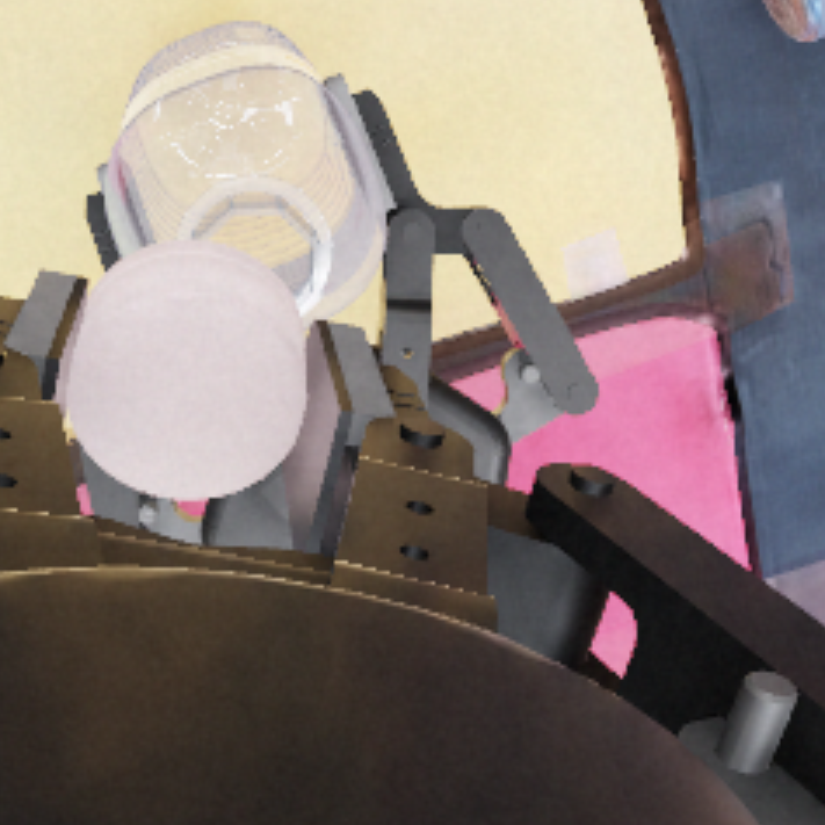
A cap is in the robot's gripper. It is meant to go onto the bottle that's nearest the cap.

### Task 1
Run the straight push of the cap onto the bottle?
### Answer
No. Tilt the cap's tail end 2° right and 10° up in the image, pivoting on its leading end. Shift the cap 13 mm right and 8 mm down in the image. Then guide it straight on.

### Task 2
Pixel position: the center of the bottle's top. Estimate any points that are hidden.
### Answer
[256, 272]

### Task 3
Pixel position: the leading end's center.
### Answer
[191, 342]

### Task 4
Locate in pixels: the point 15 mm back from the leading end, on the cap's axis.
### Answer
[186, 396]

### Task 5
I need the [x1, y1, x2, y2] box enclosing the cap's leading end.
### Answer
[78, 239, 304, 439]

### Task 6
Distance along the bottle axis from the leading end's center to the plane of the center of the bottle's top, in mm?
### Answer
Hard to tell from this far: roughly 49 to 77 mm. A closer look would settle it.

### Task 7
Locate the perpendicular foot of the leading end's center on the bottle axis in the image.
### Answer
[279, 398]

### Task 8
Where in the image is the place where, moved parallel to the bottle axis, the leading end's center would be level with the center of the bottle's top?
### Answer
[190, 230]
